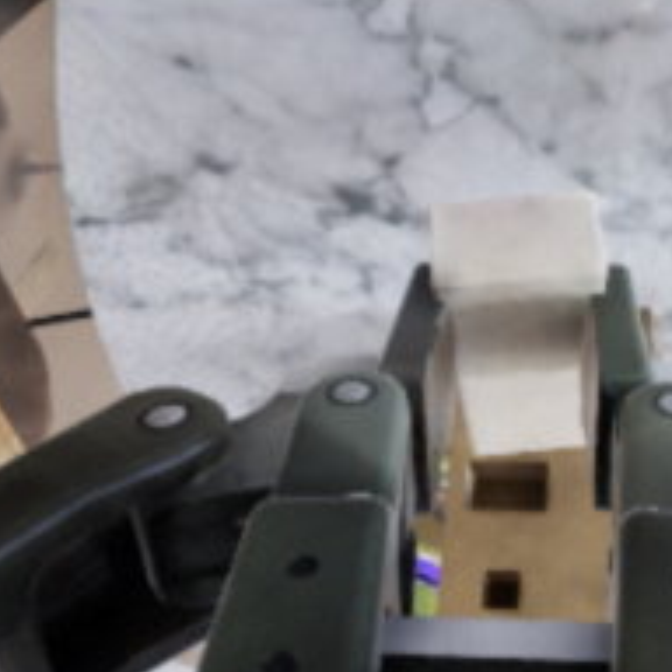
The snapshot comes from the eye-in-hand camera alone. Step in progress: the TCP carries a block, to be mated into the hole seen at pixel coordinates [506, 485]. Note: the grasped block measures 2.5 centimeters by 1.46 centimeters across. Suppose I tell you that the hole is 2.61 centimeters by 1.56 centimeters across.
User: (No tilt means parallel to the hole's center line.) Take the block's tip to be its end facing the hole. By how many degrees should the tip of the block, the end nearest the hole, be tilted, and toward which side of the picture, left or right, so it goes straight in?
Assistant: 2° to the right
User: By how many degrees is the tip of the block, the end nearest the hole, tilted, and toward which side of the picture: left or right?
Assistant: 2° to the left
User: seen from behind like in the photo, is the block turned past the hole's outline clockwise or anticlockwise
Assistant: anticlockwise
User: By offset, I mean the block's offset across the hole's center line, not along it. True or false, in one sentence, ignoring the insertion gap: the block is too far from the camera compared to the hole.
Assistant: False, it is not too far from the camera.
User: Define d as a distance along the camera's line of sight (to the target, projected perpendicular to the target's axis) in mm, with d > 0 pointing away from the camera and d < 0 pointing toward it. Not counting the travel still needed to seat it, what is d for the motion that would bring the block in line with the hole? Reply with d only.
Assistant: 10.0
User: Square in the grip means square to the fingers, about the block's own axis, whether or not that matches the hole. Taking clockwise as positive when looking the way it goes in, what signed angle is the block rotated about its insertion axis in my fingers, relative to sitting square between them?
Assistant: -7°
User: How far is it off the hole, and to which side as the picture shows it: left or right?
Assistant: 9.0 mm to the right
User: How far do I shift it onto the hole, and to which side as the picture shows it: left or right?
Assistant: 9.0 mm to the left
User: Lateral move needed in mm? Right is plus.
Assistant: -9.0 mm
